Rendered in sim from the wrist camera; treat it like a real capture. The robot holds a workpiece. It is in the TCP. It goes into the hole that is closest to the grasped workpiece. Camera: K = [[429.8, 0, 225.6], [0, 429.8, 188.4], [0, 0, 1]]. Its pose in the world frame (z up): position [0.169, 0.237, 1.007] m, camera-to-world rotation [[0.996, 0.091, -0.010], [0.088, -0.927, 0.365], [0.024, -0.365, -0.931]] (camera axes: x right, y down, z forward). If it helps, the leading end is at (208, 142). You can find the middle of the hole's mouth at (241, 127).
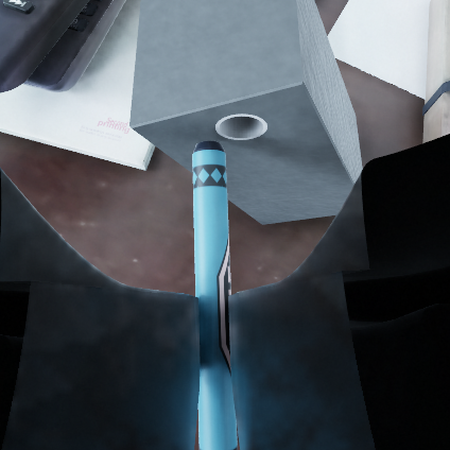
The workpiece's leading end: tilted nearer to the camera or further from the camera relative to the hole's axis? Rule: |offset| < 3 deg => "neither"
nearer
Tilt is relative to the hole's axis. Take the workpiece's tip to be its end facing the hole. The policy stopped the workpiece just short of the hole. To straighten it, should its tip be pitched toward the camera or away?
Its tip should be pitched away from the camera.
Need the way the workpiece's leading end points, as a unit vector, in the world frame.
[-0.13, 0.98, 0.16]
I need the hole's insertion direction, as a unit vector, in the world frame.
[-0.09, 1.00, 0.00]
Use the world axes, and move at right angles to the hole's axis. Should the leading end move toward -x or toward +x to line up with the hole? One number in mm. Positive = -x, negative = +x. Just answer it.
-7.9
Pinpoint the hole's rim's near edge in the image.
(242, 116)
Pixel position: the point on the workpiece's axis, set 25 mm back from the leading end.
(211, 246)
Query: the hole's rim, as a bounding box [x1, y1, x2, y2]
[219, 116, 263, 138]
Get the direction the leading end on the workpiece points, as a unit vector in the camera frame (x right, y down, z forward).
[-0.04, -0.98, 0.21]
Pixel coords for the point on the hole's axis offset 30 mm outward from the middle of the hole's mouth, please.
(243, 248)
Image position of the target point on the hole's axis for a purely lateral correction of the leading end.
(241, 142)
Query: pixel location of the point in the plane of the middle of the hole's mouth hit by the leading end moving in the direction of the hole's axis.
(208, 128)
